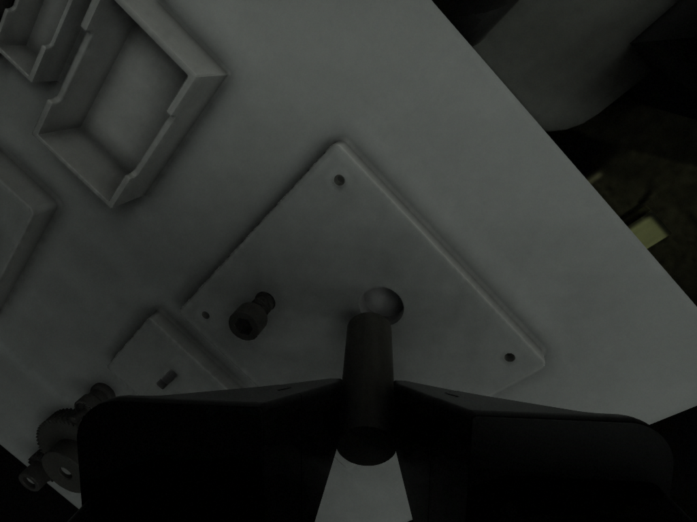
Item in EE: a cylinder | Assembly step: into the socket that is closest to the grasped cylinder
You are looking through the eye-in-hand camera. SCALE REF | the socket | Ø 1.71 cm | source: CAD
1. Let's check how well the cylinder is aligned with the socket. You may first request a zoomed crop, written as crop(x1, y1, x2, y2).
crop(210, 250, 430, 470)
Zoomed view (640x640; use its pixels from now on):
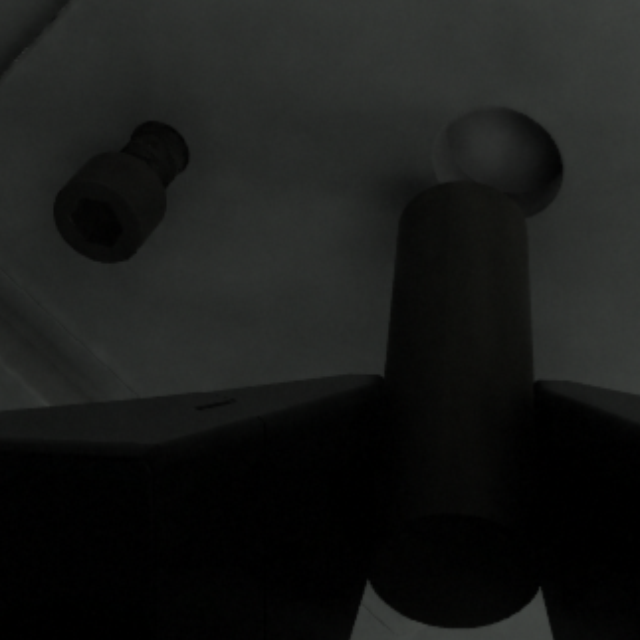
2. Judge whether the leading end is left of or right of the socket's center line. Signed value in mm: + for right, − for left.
-1.0
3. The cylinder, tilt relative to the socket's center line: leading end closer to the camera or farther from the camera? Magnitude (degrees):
closer, 2 degrees
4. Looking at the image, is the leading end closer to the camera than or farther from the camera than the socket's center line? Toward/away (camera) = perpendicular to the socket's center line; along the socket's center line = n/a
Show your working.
Leading end at (462, 230), socket at (496, 165)
Gap along the axis ≈ 12.1 mm
Pushed straight in, it lands at (482, 180)
Its miss has a component of 19.0 px farther from the camera
Scale that way ≈ 6.35 px/mm
Offset = 19.0 / 6.35 = 3.0 mm
So: farther
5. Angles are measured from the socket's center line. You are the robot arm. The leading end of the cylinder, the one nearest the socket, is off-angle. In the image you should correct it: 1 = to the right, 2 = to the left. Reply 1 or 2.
1
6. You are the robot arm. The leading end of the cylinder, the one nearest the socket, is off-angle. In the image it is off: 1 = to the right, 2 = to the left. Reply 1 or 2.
2
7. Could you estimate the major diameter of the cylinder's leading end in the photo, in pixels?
129 px
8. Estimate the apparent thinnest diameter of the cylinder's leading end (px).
101 px
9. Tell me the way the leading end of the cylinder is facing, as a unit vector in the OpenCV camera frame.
[0.06, -0.51, 0.86]
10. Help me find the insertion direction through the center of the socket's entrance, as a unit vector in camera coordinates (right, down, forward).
[0.26, -0.41, 0.87]
